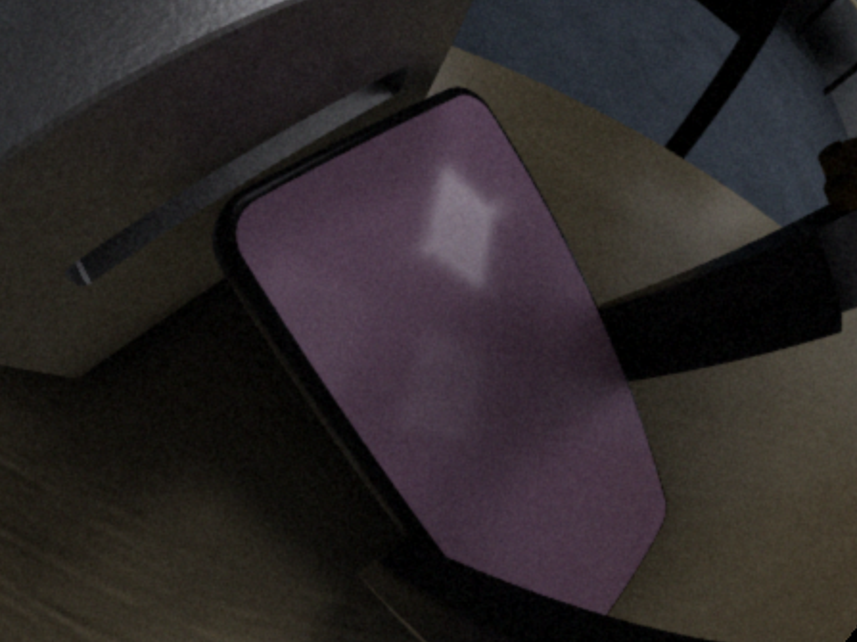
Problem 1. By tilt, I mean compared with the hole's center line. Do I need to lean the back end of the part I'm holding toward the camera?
Yes.
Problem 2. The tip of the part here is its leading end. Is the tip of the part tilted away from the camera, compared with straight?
No
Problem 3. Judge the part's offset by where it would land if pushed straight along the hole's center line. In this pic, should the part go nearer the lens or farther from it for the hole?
Nearer
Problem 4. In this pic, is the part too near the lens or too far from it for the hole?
Too far
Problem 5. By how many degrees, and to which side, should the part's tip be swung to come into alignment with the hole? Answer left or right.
7 degrees, left
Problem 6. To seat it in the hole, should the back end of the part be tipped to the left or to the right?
right
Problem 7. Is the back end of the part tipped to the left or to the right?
left
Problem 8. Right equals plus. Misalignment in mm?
19 mm
